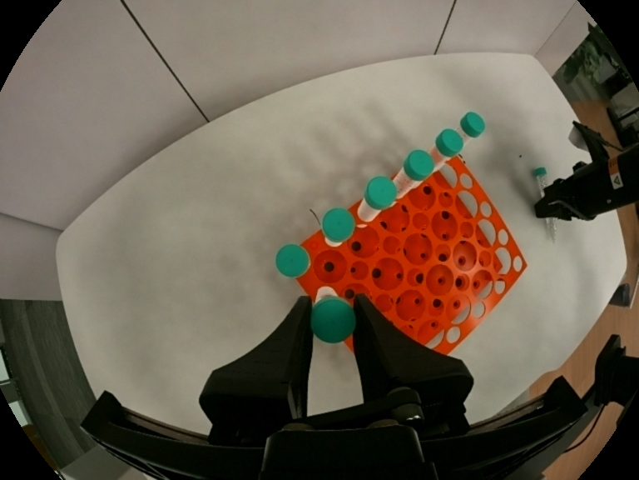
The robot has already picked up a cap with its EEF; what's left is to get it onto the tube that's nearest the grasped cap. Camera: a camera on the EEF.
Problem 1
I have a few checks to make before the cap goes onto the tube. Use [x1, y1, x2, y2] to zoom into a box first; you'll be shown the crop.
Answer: [290, 270, 390, 370]
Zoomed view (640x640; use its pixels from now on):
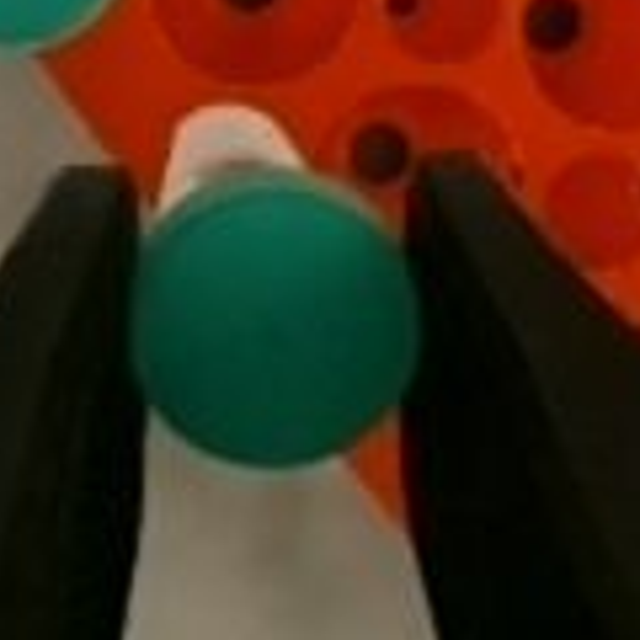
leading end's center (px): (271, 303)
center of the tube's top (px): (243, 238)
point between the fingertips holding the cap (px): (269, 249)
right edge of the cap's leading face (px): (412, 301)
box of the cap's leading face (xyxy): [129, 165, 412, 437]
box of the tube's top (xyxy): [154, 150, 332, 325]
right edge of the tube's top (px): (333, 237)
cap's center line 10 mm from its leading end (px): (274, 333)
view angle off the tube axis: 9.3°
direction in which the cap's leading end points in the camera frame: [0.03, 0.11, 0.99]
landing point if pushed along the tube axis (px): (261, 238)
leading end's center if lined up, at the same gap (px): (248, 303)
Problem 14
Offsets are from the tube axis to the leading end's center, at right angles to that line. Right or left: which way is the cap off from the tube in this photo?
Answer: It's off to the right.
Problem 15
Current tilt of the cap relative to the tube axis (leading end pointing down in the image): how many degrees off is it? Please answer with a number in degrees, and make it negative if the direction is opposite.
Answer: -0.3
